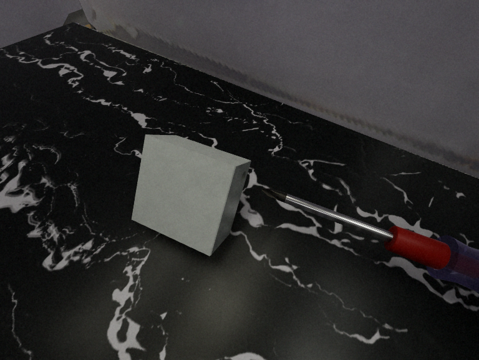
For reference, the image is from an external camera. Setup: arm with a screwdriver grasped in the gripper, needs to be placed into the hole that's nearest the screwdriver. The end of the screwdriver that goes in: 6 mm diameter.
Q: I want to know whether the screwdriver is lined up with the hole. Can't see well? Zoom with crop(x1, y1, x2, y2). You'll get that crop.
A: crop(210, 150, 310, 250)
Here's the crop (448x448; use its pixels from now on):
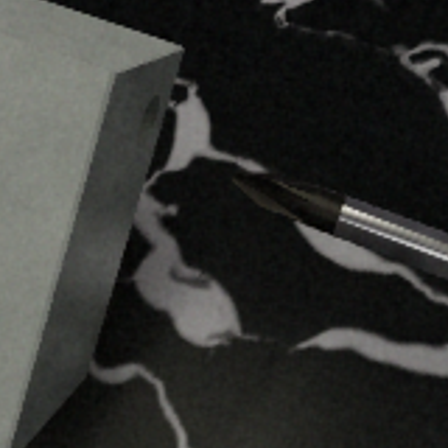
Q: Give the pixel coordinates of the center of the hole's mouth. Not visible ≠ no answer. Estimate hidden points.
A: (148, 121)
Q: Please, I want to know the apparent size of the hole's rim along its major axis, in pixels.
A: 58 px
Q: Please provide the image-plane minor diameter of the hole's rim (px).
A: 13 px
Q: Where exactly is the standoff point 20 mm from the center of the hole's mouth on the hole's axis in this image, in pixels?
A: (279, 168)
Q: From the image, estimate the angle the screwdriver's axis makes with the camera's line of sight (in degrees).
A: 82.1 degrees
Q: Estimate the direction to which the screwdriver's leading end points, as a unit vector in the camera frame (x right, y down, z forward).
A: [-0.91, -0.34, 0.25]
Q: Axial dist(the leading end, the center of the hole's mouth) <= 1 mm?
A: No
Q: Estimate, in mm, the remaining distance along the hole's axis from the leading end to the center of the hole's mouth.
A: 14 mm
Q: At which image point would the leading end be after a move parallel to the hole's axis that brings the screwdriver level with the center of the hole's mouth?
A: (146, 144)
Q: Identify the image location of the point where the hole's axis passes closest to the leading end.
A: (238, 153)
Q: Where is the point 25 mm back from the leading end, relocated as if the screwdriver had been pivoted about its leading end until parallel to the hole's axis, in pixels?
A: (402, 237)
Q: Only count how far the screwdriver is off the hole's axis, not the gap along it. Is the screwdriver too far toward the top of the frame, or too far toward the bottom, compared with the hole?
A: Too far toward the bottom
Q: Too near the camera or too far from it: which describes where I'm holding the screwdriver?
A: Too far from it.
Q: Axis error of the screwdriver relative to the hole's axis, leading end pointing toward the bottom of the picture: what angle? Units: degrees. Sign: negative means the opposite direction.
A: -0.5
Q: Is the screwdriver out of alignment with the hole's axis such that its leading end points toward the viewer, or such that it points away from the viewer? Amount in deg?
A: Away, 0.6 degrees
